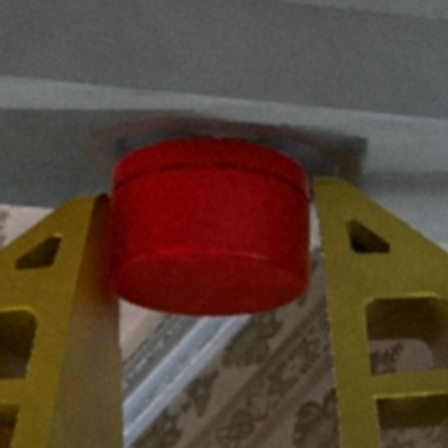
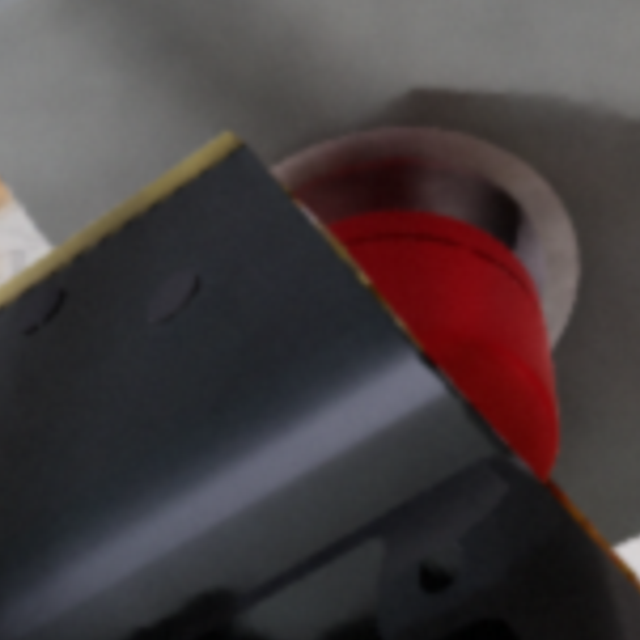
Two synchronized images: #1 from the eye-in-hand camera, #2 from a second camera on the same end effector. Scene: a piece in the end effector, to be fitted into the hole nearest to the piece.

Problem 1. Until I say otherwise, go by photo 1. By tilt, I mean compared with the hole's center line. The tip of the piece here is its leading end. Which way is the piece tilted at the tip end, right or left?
Left
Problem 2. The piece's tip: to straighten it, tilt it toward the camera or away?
Toward, by 9.7°.
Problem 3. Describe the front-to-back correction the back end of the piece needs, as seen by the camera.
Leaning away from the camera
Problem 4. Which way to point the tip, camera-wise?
Toward the camera.
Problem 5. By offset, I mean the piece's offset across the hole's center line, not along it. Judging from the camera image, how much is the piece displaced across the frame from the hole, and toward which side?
2 mm toward the left
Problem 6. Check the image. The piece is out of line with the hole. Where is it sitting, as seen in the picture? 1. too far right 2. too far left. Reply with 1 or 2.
2
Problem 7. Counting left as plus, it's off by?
2 mm
